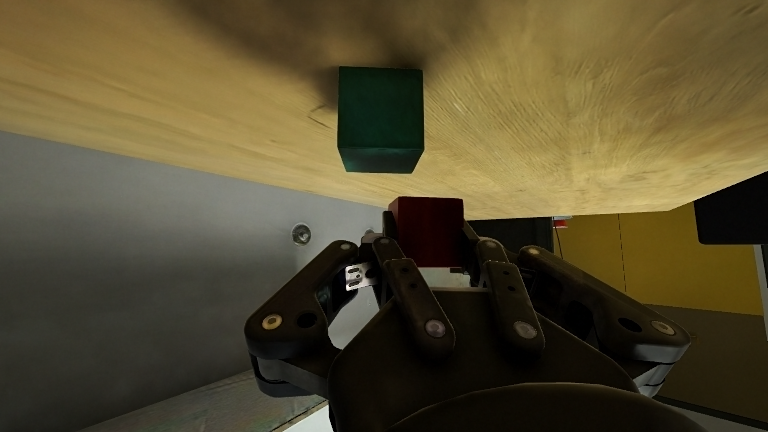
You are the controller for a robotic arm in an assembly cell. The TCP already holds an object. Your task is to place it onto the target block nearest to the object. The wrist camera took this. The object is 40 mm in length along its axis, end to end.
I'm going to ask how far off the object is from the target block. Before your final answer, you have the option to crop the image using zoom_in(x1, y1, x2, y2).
zoom_in(260, 60, 580, 380)
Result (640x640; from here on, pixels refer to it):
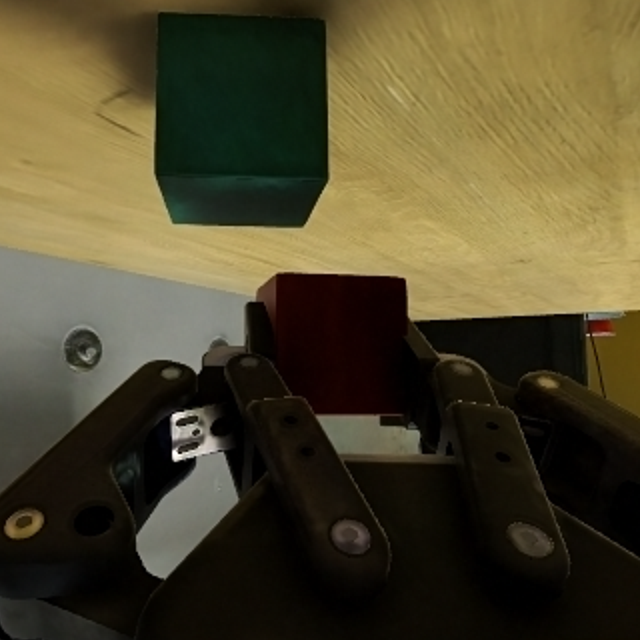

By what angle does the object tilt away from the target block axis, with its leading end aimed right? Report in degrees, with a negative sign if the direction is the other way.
0

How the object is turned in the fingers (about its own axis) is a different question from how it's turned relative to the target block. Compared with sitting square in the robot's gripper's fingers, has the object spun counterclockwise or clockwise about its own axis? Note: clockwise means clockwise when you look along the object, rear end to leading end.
clockwise

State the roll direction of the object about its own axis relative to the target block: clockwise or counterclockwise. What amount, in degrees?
clockwise, 5°

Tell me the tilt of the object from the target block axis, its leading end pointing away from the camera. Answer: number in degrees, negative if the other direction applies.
-1

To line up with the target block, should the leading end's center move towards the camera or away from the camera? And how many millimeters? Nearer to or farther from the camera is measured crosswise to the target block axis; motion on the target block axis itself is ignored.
away, 1.6 mm
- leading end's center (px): (323, 283)
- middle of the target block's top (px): (240, 206)
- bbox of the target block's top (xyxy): [153, 176, 330, 228]
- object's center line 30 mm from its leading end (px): (324, 378)
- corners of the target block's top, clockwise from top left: (153, 176), (330, 181), (304, 228), (171, 225)
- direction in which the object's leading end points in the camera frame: [0.01, -0.99, 0.10]
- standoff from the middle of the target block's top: 26.0 mm
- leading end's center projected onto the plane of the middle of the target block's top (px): (323, 204)
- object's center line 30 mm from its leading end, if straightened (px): (324, 378)
